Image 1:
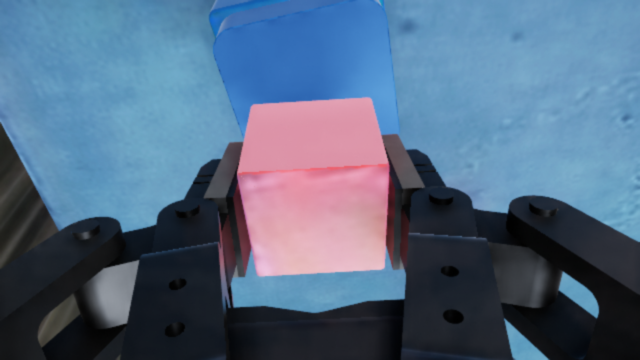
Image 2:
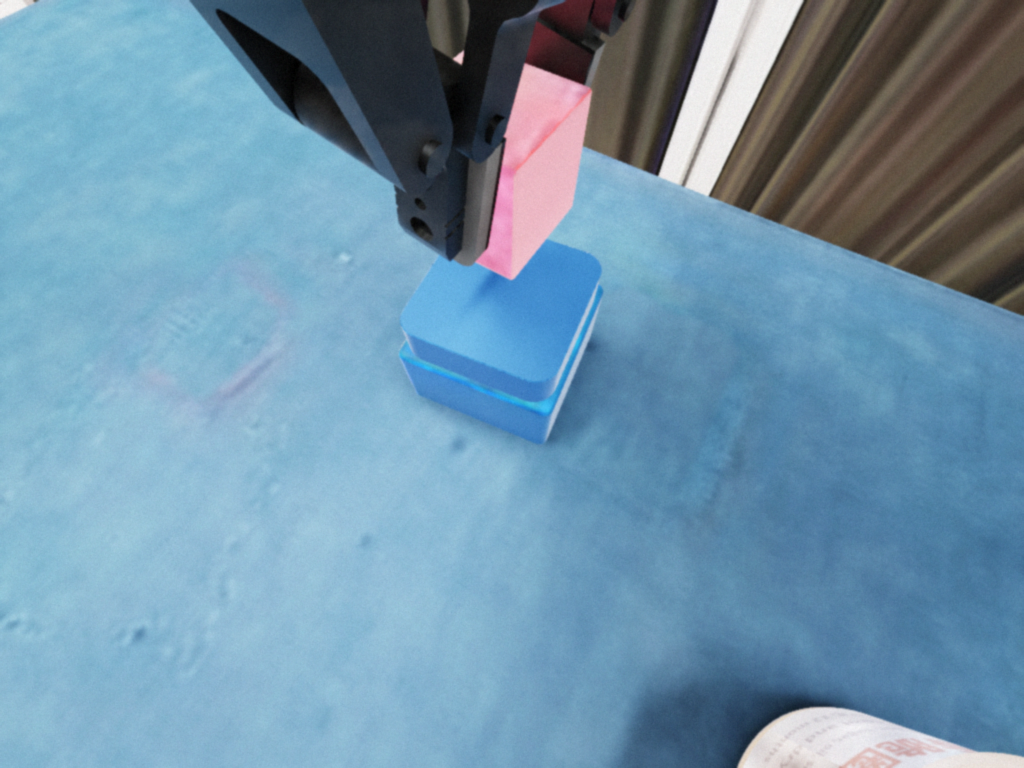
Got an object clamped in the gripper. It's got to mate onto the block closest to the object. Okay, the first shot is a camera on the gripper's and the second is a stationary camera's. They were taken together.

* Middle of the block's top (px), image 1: (312, 95)
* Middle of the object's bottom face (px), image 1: (314, 150)
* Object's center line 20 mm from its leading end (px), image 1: (315, 189)
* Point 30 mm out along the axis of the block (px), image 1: (316, 137)
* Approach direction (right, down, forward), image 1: [-0.05, -0.59, 0.80]
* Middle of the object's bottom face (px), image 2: (494, 218)
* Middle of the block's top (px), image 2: (503, 291)
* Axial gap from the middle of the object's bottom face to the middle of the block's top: 32 mm
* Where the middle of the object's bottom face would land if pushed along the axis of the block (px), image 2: (497, 285)
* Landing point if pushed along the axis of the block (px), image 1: (310, 103)
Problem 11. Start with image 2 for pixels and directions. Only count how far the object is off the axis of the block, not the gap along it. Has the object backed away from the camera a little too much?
Yes
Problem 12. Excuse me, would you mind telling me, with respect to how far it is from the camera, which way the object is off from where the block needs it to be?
Too far from the camera
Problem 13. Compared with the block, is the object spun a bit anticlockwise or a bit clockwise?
clockwise
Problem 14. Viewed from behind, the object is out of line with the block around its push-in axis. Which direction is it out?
Clockwise
